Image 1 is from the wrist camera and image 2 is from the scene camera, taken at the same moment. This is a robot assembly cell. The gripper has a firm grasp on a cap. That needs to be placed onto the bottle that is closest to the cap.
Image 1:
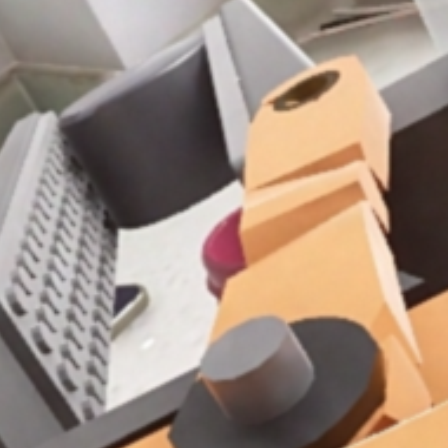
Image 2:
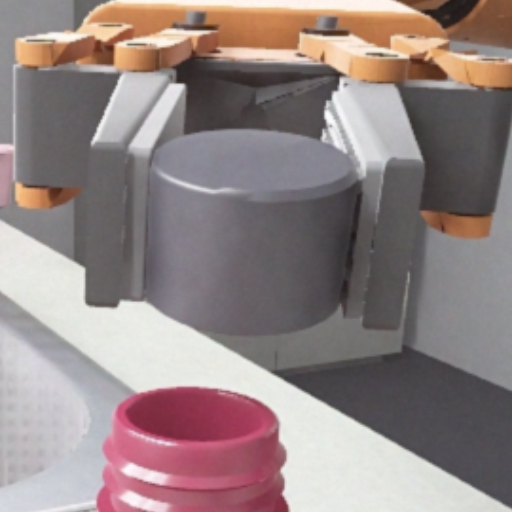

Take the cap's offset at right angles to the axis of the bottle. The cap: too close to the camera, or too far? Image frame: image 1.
Too close
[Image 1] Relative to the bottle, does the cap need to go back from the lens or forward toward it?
Back from the lens, 7 mm.
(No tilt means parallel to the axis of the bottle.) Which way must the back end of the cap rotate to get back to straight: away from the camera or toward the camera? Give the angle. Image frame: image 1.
Toward the camera, 11°
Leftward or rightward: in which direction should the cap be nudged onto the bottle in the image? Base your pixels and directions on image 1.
Rightward
